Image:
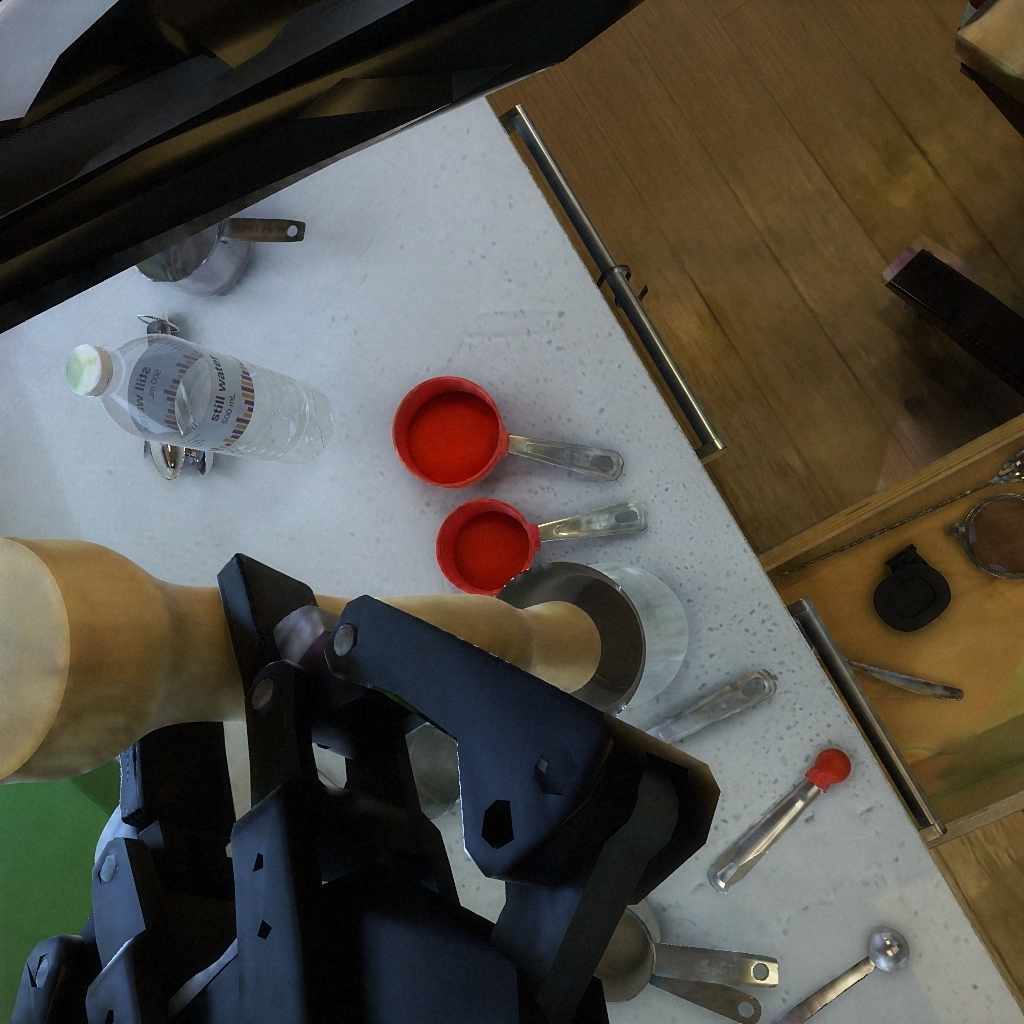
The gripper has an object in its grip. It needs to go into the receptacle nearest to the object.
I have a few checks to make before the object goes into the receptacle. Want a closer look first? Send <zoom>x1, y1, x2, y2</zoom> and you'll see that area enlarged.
<zoom>420, 530, 700, 810</zoom>
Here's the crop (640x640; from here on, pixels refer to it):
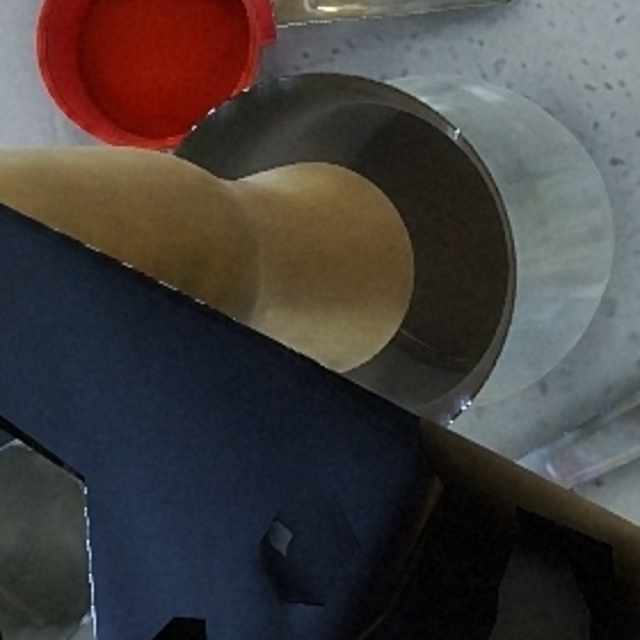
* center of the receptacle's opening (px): (323, 267)
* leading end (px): (315, 268)
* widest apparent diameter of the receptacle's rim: 388 px
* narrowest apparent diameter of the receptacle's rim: 365 px
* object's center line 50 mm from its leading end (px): (225, 270)
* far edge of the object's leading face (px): (220, 290)
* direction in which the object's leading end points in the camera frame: [0.37, 0.14, 0.92]
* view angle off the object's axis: 19°
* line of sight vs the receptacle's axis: 16°
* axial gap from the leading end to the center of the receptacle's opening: 5.7 mm
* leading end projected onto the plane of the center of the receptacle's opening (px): (322, 266)
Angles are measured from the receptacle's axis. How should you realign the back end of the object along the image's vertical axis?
Tilt it down
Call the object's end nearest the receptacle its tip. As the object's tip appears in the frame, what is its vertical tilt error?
Tip tilted down
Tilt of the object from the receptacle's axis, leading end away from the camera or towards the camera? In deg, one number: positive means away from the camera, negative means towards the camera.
-2
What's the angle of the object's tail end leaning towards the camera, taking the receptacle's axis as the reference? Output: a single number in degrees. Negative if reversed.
-2
